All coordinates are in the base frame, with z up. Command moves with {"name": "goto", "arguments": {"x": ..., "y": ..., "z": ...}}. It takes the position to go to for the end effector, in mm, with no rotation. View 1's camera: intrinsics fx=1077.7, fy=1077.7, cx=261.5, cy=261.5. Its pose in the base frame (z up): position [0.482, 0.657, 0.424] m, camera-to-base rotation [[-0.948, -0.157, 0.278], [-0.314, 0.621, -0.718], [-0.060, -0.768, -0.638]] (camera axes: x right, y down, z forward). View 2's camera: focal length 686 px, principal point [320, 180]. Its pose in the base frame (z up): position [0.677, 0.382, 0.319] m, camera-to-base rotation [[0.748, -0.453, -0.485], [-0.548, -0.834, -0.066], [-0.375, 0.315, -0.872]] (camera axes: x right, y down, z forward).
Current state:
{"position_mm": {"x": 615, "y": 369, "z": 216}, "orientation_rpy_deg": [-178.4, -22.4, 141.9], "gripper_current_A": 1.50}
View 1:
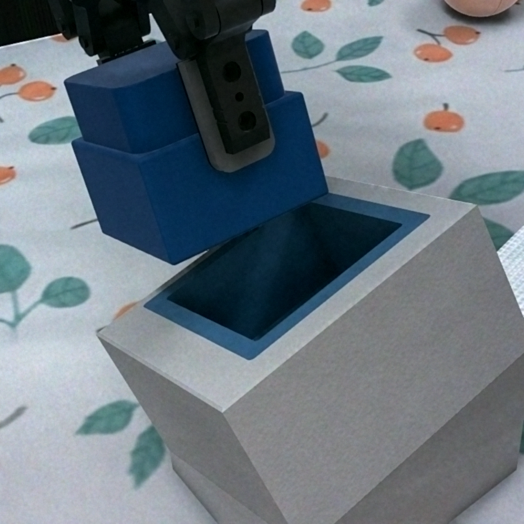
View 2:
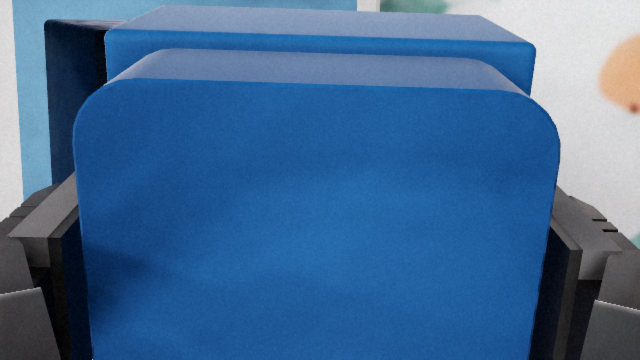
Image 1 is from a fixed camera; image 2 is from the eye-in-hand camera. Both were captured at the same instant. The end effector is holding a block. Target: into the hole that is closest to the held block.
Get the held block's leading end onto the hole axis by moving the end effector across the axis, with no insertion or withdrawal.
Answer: {"name": "goto", "arguments": {"x": 591, "y": 384, "z": 228}}
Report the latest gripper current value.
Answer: 1.50 A
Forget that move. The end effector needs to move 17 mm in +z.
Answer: {"name": "goto", "arguments": {"x": 615, "y": 369, "z": 233}}
